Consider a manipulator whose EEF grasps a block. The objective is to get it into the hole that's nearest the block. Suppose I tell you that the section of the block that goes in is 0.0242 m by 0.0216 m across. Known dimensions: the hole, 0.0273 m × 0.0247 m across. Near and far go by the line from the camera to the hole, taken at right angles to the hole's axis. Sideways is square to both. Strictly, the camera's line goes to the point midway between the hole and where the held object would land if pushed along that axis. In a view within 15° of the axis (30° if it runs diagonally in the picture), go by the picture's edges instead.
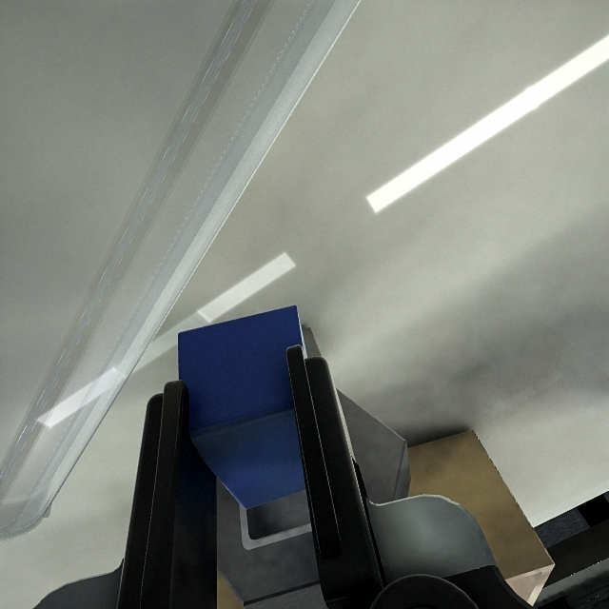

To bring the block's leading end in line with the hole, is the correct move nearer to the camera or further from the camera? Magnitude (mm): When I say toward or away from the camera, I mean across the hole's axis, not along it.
5.0 mm further
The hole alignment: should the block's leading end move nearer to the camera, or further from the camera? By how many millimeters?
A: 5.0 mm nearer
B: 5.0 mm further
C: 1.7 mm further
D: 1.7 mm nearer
B
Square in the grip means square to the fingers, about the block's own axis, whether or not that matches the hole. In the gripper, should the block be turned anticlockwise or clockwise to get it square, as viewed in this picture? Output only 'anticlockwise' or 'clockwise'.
clockwise
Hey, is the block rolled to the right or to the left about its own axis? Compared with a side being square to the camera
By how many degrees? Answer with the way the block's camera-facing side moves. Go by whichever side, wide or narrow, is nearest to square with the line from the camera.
12° left
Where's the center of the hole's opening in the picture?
(291, 473)
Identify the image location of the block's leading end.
(282, 446)
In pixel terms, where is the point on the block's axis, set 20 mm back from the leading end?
(255, 390)
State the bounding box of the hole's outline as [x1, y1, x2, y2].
[240, 417, 342, 537]
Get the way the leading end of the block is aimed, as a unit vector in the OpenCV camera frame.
[0.22, 0.73, 0.65]
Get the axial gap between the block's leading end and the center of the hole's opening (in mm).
19.4
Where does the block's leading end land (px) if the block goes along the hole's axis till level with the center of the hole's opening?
(300, 488)
